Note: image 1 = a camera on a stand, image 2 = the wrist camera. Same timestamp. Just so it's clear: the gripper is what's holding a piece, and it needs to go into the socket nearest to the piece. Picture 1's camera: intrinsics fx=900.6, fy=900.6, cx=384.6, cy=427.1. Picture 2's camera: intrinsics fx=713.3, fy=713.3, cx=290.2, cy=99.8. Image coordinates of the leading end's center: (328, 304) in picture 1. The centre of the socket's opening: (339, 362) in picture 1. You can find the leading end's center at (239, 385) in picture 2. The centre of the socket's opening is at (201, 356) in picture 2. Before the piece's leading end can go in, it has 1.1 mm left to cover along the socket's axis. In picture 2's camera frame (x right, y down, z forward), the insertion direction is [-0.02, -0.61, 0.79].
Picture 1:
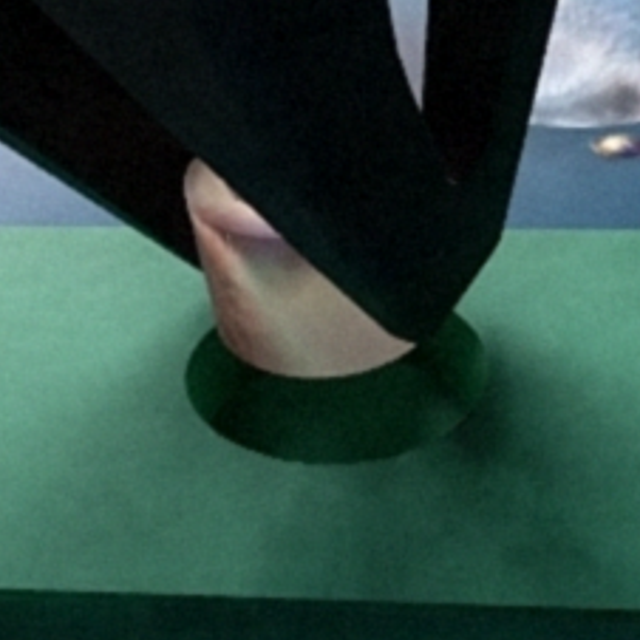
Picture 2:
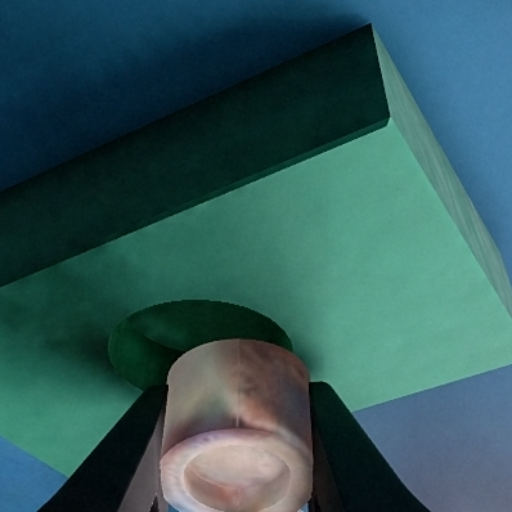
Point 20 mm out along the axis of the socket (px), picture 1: (323, 147)
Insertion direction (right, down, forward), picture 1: [0.03, 0.77, 0.64]
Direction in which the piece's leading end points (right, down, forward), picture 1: [0.08, 0.72, 0.69]
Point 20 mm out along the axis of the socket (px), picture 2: (188, 497)
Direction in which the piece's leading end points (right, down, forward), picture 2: [-0.03, -0.54, 0.84]
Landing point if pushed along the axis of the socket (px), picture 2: (239, 378)
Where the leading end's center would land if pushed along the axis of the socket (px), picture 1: (328, 314)
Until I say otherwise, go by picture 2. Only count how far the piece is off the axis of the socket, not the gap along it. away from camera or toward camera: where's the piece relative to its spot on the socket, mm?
away from camera, 5.6 mm
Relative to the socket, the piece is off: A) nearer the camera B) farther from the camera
B
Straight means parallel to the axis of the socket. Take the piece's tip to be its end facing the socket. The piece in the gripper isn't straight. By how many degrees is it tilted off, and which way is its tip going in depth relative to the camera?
5°, tip away from the camera
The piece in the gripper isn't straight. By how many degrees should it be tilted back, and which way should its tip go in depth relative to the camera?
5°, tip toward the camera
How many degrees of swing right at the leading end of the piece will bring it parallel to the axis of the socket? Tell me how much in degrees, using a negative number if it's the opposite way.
0
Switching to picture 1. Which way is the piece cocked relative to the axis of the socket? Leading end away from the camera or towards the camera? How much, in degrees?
Away, 4°
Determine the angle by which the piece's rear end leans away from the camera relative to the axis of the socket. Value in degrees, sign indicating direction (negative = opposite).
-4
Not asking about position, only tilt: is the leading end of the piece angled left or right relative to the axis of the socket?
Right
